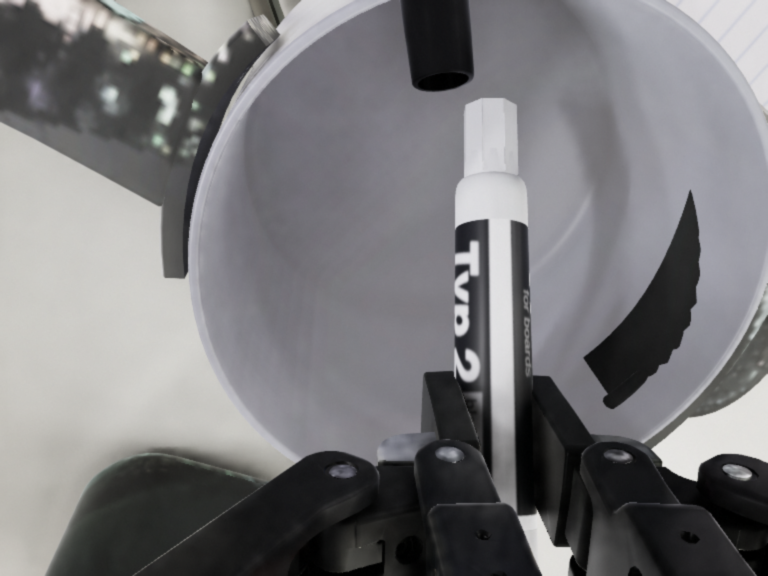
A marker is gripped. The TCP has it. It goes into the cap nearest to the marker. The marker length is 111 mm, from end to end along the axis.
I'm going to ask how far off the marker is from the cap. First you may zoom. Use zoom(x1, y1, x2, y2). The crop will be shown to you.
zoom(330, 0, 630, 300)
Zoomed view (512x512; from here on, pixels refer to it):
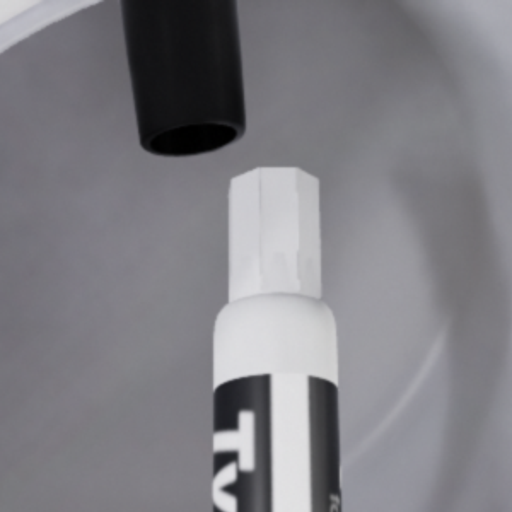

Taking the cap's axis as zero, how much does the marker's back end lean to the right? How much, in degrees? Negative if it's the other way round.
-5

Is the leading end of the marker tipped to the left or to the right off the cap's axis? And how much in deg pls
right, 5 deg

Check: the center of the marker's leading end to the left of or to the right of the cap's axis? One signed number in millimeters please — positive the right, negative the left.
10.7

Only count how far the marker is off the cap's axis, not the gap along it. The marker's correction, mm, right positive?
-10.7 mm

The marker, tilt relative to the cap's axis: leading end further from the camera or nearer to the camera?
further

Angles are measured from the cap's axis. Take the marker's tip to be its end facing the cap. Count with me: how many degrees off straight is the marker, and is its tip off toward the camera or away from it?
10 degrees, away from the camera.

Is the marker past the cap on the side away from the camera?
No
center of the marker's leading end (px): (272, 187)
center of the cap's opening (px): (193, 139)
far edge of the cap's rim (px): (196, 153)
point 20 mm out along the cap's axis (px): (207, 269)
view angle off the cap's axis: 71 deg
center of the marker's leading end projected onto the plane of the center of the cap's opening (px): (264, 110)
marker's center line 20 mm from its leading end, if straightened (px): (288, 325)
